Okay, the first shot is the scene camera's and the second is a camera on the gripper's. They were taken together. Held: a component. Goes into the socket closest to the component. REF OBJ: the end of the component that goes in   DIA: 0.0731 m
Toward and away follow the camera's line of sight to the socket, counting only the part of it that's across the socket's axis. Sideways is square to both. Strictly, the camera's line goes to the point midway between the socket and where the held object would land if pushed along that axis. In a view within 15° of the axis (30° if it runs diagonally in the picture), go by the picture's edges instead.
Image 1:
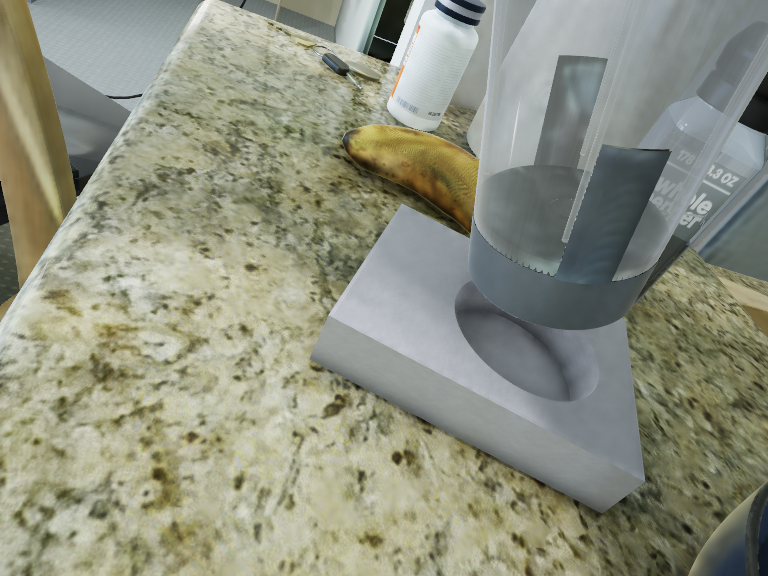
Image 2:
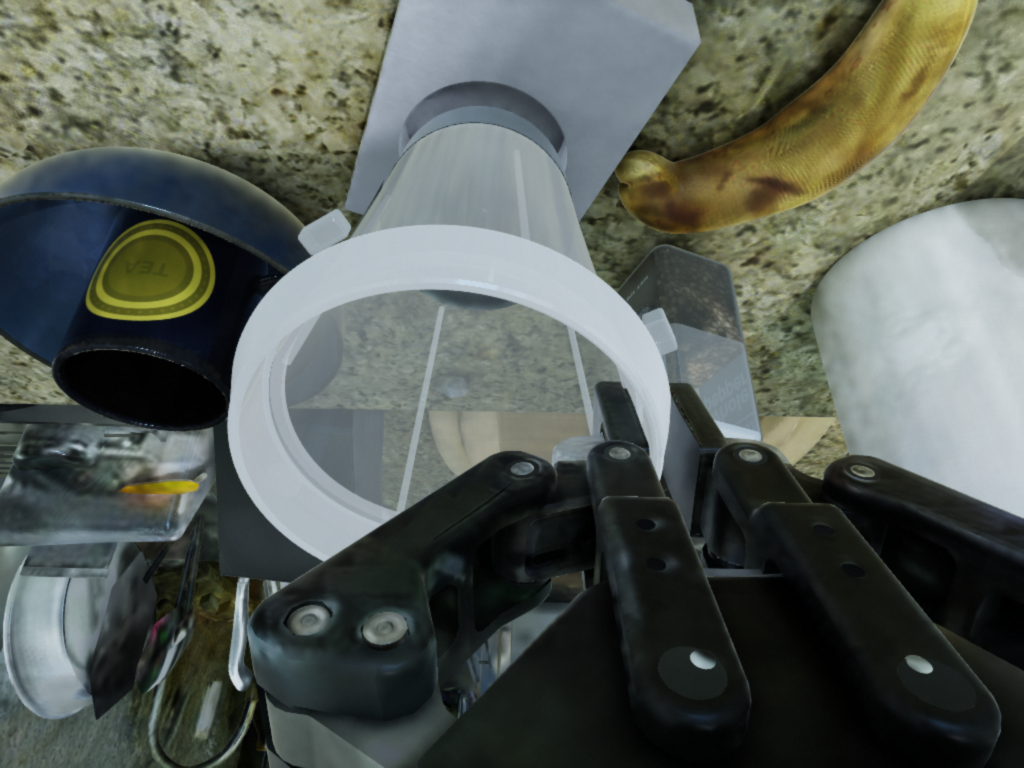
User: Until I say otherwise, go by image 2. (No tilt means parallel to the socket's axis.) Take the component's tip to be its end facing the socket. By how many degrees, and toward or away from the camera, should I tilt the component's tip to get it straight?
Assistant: 19 degrees, toward the camera.
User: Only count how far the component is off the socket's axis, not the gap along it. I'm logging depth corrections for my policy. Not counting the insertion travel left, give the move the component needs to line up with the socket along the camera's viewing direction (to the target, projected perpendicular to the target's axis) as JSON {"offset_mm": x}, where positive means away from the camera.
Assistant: {"offset_mm": 10.2}
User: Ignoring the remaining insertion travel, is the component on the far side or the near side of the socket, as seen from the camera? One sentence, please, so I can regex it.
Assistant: It is on the near side.
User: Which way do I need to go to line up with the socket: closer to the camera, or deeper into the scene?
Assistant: Deeper into the scene.
